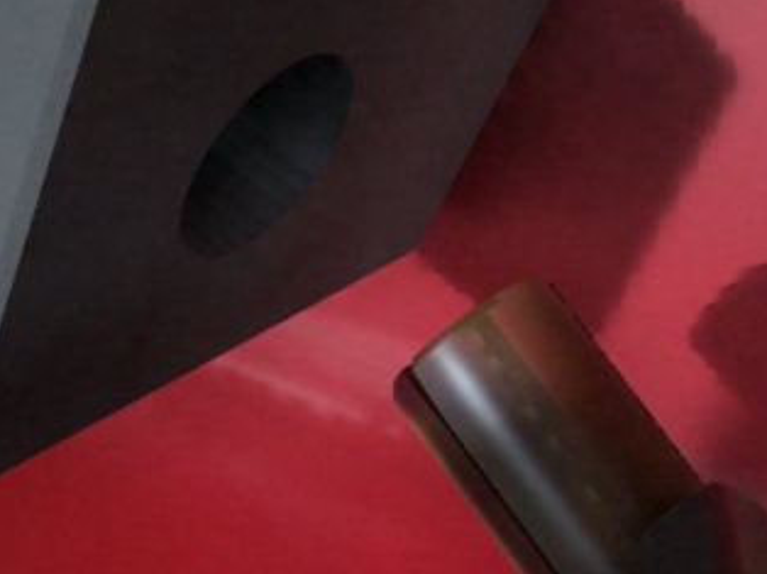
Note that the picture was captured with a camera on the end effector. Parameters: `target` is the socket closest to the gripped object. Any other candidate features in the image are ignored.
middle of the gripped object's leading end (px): (467, 335)
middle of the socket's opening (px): (270, 159)
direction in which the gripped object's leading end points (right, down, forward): [-0.60, -0.79, 0.12]
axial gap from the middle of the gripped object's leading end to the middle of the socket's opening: 11.6 mm
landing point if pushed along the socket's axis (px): (285, 192)
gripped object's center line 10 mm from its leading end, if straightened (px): (633, 465)
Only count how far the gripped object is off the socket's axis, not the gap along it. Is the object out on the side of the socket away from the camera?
Yes
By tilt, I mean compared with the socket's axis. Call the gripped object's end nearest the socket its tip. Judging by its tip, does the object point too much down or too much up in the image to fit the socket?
up
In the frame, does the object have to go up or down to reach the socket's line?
It has to go up in the frame.
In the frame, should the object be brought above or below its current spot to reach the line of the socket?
Above
